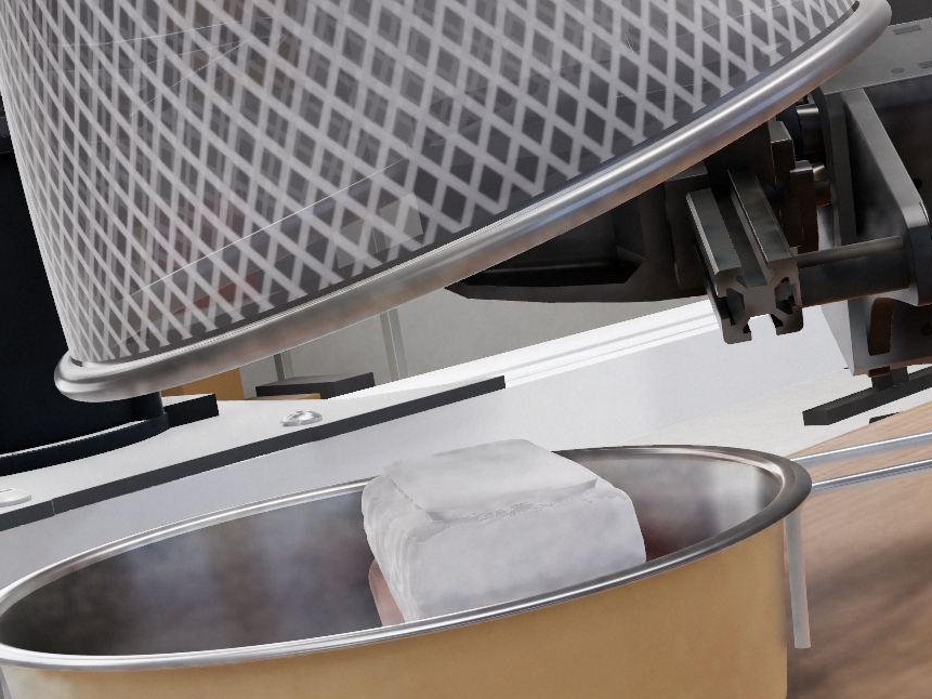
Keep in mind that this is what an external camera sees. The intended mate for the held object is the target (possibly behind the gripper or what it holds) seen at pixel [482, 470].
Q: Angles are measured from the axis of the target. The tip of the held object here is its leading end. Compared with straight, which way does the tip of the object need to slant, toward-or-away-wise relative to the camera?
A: Toward the camera
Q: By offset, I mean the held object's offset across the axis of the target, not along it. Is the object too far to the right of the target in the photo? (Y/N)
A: Y
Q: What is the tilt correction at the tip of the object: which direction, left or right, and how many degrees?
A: Left, 15°
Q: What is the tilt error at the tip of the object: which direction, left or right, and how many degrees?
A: Right, 15°
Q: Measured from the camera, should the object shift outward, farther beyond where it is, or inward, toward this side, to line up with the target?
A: Inward
